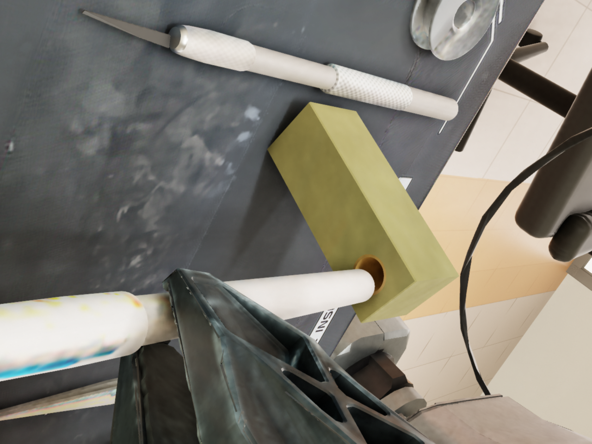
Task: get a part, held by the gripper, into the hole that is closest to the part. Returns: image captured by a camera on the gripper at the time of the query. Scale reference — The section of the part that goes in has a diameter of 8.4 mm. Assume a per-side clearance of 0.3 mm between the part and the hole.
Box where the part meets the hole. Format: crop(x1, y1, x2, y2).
crop(250, 200, 400, 350)
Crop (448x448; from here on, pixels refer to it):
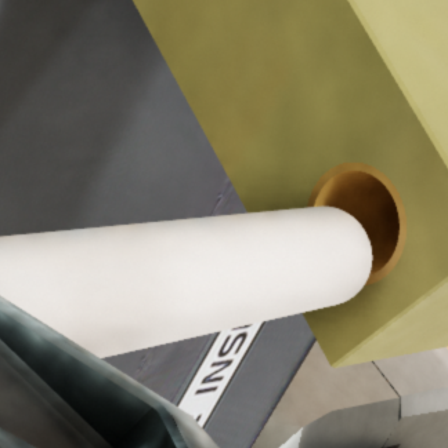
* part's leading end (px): [325, 255]
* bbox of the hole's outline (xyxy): [312, 170, 399, 277]
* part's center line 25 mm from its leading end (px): [206, 274]
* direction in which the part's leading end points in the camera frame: [0.43, 0.03, 0.90]
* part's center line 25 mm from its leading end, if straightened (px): [124, 279]
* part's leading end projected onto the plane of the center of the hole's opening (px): [341, 253]

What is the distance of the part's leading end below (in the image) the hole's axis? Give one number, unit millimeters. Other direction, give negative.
2

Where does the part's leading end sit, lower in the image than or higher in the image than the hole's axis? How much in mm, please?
2 mm lower

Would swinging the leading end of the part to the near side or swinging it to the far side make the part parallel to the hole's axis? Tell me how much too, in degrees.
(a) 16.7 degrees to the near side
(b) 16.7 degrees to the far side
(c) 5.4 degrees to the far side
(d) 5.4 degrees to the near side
a

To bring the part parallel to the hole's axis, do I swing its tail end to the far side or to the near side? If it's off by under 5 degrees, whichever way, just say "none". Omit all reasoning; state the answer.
far side

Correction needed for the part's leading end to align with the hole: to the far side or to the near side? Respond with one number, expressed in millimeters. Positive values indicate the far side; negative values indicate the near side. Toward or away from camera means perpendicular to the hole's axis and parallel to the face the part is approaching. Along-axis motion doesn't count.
-2

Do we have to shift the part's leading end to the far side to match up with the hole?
no
